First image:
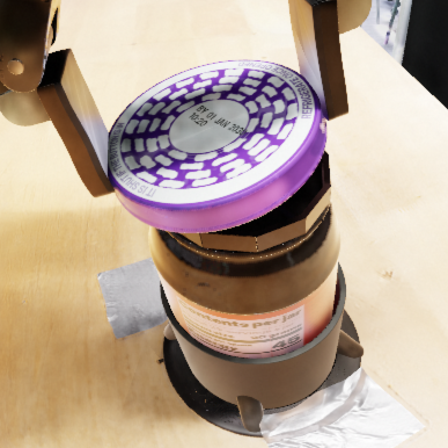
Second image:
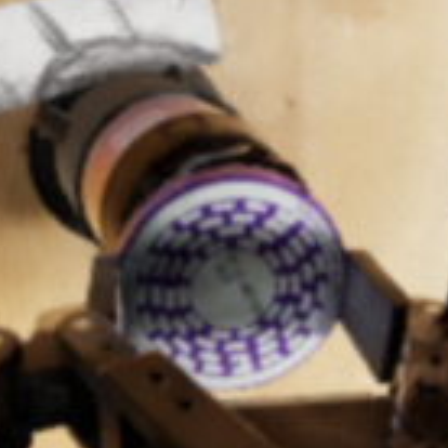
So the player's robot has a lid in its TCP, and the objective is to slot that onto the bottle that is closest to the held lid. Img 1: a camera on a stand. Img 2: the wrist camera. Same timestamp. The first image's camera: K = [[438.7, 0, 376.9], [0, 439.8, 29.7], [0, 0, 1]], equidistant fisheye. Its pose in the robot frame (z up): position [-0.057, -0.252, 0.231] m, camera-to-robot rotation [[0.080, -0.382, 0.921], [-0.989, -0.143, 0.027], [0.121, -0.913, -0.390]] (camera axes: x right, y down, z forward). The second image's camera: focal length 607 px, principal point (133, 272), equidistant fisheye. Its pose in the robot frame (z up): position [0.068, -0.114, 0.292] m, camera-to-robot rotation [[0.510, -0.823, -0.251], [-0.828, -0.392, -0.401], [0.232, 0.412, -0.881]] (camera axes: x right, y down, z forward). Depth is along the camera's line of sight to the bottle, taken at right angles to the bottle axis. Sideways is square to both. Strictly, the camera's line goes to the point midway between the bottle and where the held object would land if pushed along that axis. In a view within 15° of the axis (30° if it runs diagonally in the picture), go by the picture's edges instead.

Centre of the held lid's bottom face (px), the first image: (215, 143)
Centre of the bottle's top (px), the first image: (239, 165)
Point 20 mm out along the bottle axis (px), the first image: (235, 114)
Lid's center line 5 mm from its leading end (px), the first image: (210, 130)
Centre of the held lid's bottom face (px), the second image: (229, 279)
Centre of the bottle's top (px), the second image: (236, 248)
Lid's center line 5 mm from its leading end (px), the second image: (232, 287)
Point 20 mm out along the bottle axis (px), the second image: (263, 275)
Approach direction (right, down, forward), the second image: [-0.23, -0.41, 0.88]
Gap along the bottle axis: 13 mm
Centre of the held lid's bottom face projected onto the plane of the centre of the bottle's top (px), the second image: (213, 261)
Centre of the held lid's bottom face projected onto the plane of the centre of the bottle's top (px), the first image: (219, 175)
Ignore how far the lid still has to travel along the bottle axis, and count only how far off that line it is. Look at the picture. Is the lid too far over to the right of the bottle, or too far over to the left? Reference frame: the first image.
left
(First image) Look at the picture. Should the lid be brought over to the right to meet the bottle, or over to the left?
right
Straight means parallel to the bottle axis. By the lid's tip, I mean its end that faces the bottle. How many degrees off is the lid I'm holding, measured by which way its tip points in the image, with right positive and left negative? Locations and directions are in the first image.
12°
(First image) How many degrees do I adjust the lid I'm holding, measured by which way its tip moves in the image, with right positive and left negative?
-12°
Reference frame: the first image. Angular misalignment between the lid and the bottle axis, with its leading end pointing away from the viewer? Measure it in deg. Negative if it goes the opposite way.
1
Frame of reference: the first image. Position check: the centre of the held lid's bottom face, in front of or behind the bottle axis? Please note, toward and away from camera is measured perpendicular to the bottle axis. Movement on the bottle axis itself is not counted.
In front
